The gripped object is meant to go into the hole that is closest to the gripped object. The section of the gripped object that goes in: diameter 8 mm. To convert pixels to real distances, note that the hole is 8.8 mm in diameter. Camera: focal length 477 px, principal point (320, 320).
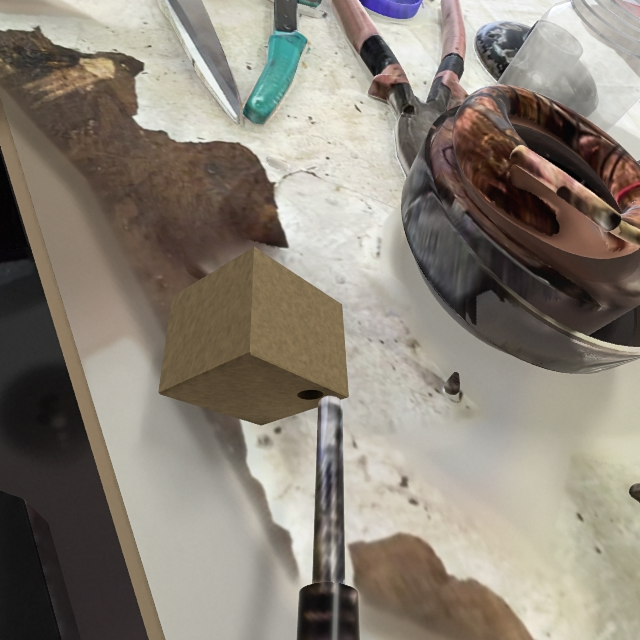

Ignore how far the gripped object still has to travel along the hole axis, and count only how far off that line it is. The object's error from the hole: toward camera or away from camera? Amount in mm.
Toward camera, 1.5 mm.

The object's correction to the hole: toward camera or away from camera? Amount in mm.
Away from camera, 1.5 mm.

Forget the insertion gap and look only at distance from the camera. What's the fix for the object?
Move it away from the camera.

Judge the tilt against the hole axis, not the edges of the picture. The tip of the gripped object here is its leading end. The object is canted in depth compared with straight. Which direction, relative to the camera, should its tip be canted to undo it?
Toward the camera

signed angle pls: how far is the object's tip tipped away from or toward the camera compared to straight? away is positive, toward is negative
+18°

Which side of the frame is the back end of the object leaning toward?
Left

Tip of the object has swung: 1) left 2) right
2

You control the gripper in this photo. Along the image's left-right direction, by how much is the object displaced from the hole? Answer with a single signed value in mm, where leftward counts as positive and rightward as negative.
-6.5 mm
